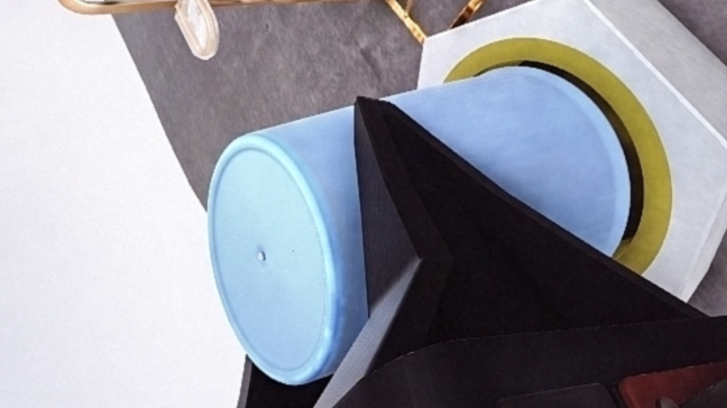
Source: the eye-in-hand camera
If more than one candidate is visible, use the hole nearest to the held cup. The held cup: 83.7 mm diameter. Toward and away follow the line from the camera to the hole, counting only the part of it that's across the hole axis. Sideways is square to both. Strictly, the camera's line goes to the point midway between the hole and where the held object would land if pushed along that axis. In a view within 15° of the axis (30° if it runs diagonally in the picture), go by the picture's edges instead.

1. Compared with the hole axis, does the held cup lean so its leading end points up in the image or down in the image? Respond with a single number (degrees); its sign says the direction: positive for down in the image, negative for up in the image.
6

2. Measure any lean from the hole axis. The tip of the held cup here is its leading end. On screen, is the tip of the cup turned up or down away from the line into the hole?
down

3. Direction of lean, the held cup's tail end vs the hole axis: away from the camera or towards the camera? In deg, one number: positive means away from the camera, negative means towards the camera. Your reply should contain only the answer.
-4

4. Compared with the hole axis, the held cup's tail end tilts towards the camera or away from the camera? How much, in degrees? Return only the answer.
Towards, 4°
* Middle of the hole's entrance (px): [527, 171]
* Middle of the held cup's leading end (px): [517, 177]
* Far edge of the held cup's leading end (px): [445, 215]
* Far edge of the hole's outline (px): [458, 208]
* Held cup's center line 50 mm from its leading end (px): [428, 204]
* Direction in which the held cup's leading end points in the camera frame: [0.71, -0.07, 0.71]
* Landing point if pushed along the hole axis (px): [528, 171]
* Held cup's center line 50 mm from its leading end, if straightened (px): [429, 225]
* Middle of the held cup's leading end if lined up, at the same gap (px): [516, 177]
